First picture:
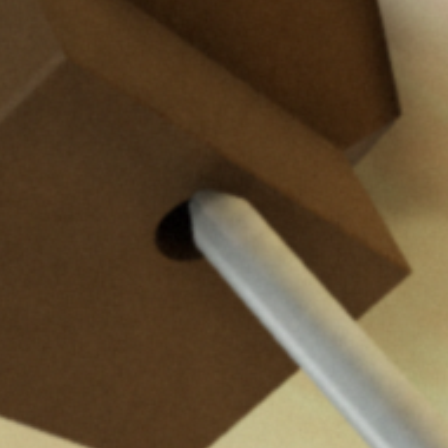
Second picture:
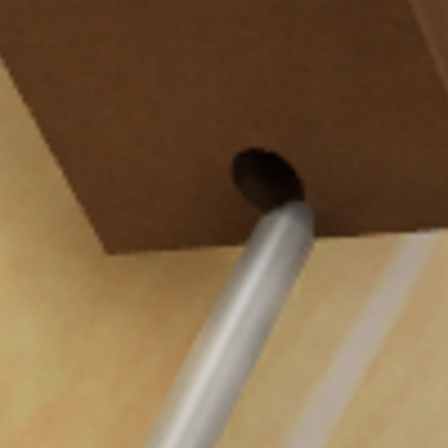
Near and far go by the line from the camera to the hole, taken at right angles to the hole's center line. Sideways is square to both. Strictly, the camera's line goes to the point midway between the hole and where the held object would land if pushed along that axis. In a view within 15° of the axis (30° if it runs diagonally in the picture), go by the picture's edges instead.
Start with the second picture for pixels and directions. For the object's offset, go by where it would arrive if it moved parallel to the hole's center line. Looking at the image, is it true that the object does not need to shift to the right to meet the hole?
Yes
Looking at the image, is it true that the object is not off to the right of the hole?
No
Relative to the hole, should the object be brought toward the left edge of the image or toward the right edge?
It should be brought toward the left edge.
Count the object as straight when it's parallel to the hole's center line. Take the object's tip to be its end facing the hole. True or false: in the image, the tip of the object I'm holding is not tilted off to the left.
False
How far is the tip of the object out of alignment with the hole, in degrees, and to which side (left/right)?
7 degrees, left
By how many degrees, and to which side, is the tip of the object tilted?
7° to the left
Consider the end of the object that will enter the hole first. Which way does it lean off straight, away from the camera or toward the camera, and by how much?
Toward the camera, 7°
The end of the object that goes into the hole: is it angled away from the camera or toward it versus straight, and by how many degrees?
Toward the camera, 7°
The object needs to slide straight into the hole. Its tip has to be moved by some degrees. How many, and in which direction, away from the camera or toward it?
7 degrees, away from the camera.
